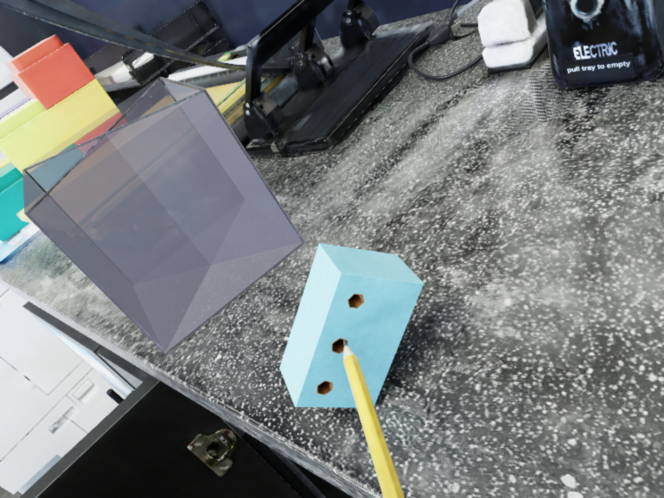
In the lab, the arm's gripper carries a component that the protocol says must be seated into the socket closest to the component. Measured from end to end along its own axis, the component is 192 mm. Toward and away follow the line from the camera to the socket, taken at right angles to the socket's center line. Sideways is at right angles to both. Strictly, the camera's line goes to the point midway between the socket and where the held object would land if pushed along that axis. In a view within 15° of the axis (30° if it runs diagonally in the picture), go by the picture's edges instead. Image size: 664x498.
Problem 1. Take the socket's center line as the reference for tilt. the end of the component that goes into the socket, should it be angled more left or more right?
left

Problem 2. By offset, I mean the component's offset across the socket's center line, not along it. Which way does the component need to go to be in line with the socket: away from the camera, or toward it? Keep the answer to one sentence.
It needs to go away from the camera.
